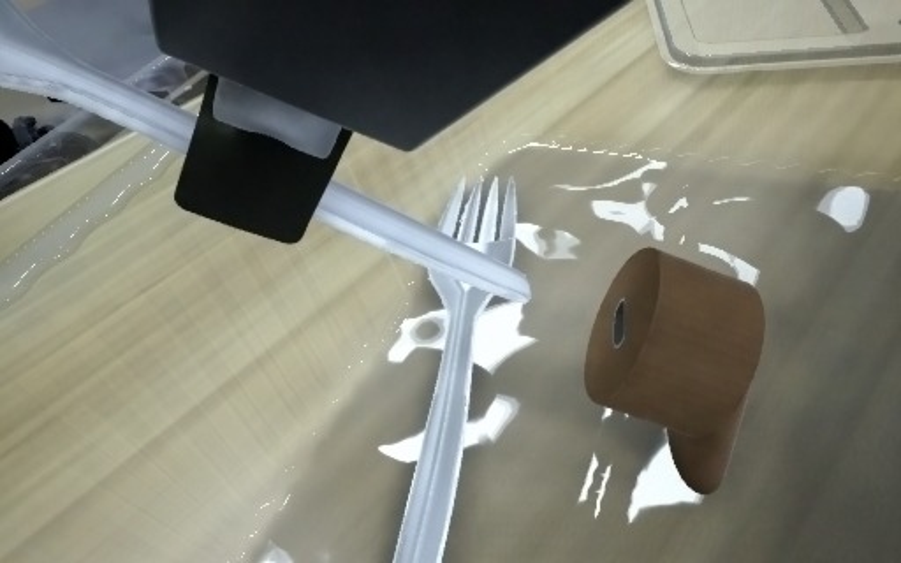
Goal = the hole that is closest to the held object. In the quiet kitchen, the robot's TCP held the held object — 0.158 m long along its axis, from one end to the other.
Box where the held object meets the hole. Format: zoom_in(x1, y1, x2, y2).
zoom_in(390, 180, 710, 500)
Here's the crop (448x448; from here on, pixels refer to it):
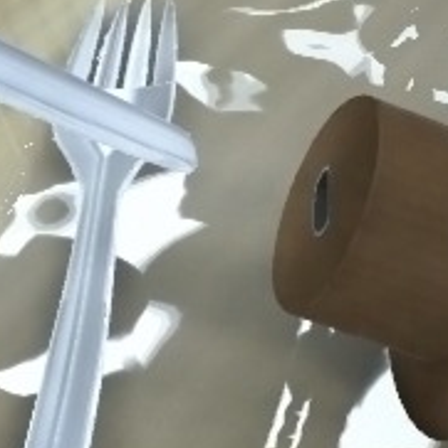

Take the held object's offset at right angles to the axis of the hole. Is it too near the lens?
No

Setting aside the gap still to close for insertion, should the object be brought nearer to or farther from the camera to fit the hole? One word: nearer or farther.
nearer

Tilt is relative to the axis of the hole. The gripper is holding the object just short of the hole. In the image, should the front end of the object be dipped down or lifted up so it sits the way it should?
up

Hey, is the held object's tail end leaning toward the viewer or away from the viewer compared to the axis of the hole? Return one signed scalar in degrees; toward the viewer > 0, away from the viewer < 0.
+21

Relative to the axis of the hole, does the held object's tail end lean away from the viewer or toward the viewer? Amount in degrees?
toward, 21 deg
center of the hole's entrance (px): (321, 202)
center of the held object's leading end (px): (194, 156)
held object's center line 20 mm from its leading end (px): (83, 110)
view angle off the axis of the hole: 71 deg
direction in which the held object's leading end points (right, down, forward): [0.84, 0.34, 0.43]
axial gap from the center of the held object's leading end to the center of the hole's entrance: 19.6 mm
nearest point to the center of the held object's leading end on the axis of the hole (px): (198, 158)
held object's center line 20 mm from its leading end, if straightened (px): (69, 112)
